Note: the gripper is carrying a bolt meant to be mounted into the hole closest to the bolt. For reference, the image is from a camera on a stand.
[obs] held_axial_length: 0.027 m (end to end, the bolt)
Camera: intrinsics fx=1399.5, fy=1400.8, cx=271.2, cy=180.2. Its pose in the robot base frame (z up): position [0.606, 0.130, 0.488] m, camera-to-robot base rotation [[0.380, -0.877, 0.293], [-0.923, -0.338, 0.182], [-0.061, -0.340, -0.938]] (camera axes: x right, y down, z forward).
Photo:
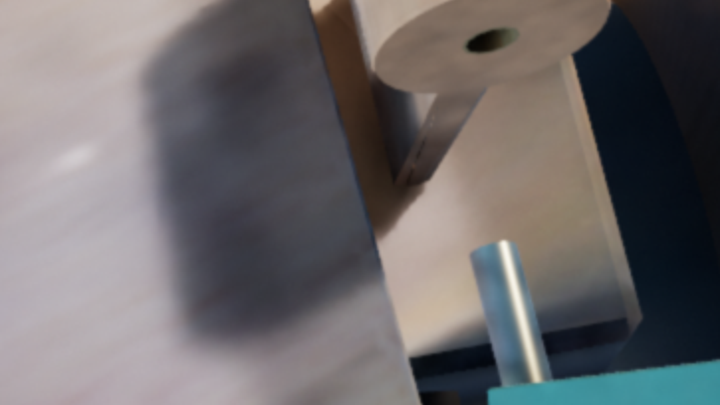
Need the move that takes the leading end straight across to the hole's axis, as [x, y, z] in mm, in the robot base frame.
[3.6, -5.5, 0.7]

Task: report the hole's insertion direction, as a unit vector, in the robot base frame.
[0.84, 0.55, 0.00]
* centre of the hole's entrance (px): (491, 40)
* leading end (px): (492, 249)
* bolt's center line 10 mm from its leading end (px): (512, 326)
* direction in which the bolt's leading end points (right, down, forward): [-0.19, -0.92, 0.34]
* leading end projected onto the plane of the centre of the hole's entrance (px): (441, 53)
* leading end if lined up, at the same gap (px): (544, 237)
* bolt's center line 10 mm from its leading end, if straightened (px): (512, 326)
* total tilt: 0°
